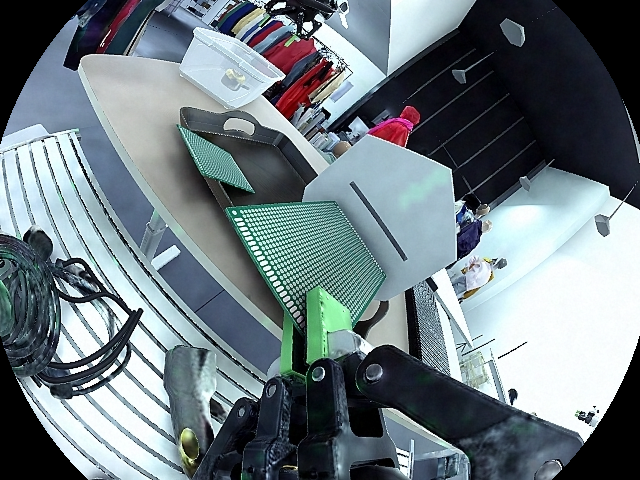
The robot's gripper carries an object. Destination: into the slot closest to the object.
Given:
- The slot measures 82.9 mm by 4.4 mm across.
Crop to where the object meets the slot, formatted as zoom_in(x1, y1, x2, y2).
zoom_in(230, 120, 440, 330)
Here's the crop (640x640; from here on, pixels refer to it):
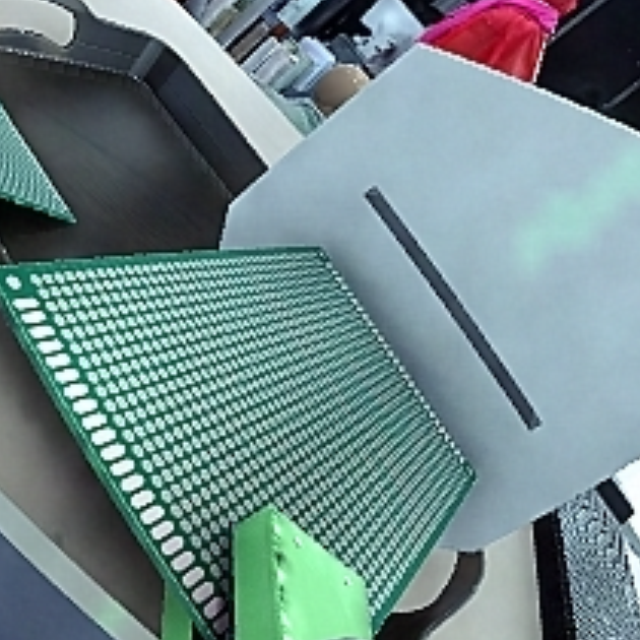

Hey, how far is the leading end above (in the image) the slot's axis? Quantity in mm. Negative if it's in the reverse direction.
-15.3

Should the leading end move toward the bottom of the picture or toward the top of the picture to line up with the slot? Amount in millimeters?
15.3 mm up

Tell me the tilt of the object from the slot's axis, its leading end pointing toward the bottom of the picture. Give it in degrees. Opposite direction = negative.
2

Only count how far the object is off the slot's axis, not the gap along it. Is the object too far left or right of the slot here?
left

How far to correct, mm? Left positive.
-14.6 mm

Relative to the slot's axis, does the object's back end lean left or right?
Left

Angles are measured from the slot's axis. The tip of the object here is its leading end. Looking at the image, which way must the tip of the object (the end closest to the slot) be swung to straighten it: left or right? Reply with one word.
left

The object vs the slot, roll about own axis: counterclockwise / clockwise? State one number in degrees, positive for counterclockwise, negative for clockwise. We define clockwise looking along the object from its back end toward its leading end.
1

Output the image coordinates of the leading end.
(397, 360)

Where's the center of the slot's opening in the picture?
(455, 307)

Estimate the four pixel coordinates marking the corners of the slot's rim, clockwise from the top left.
(363, 194), (375, 185), (542, 423), (530, 431)

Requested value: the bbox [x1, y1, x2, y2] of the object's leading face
[316, 245, 478, 478]

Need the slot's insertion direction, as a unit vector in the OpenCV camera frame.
[0.40, -0.22, 0.89]

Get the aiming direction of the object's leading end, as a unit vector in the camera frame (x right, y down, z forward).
[0.46, -0.17, 0.87]

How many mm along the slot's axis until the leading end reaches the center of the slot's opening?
Unclear from nearly end-on: probably 0 to 16 mm. A look from the side would help.

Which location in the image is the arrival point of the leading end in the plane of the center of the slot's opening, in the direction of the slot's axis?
(403, 356)
